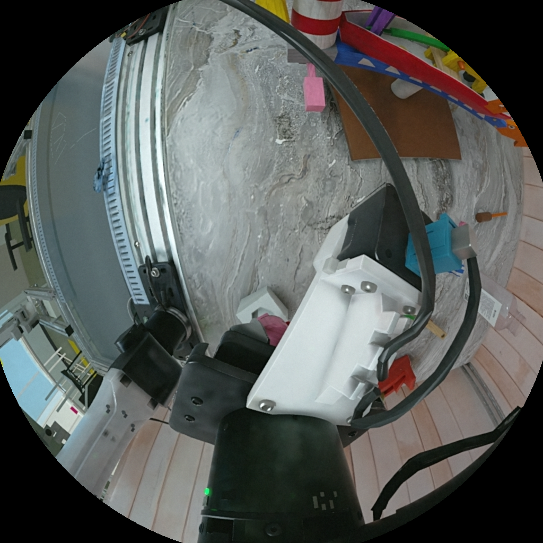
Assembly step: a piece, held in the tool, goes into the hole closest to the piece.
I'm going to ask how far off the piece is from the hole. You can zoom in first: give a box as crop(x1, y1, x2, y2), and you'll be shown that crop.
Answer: crop(200, 260, 300, 360)
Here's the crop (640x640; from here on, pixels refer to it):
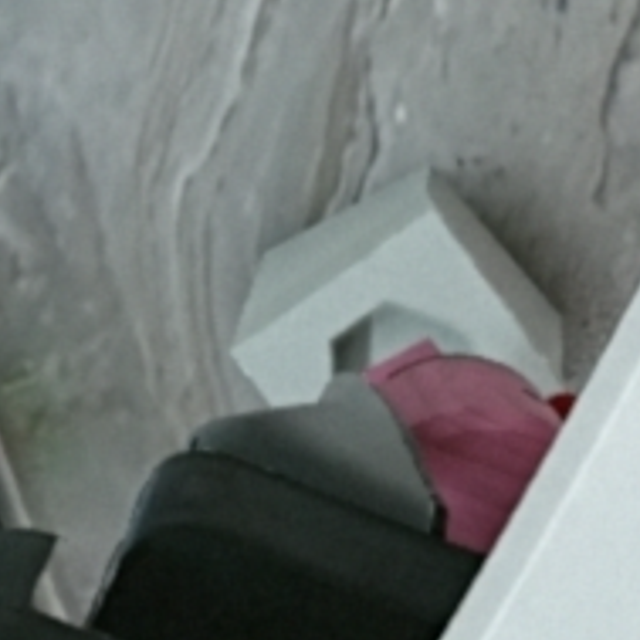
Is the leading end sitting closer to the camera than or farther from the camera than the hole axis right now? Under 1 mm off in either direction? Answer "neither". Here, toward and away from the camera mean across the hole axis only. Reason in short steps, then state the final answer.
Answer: Leading end at (439, 428), hole at (409, 387)
Gap along the axis ≈ 35.5 mm
Pushed straight in, it lands at (423, 370)
Its miss has a component of 13.1 px closer to the camera
Scale that way ≈ 5.08 px/mm
Offset = 13.1 / 5.08 = 2.6 mm
=> Closer
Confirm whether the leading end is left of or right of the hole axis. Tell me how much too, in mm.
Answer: Right, 3.4 mm
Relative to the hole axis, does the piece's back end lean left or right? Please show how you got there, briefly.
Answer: Leading end at (439, 428)
30 mm back along its center line: (464, 491)
If it were straight, that would be at (458, 494)
The difference has a component of 6.6 px right
At about 7.3 px/mm, that's 6.6 / 7.3 = 0.9 mm
Its back end leans asin(0.9 / 30) = 2° that way, so its leading end points left
=> Right
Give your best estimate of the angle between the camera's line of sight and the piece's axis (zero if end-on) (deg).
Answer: 18°
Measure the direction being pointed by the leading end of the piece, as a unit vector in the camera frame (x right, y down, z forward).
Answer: [-0.13, -0.02, 0.99]
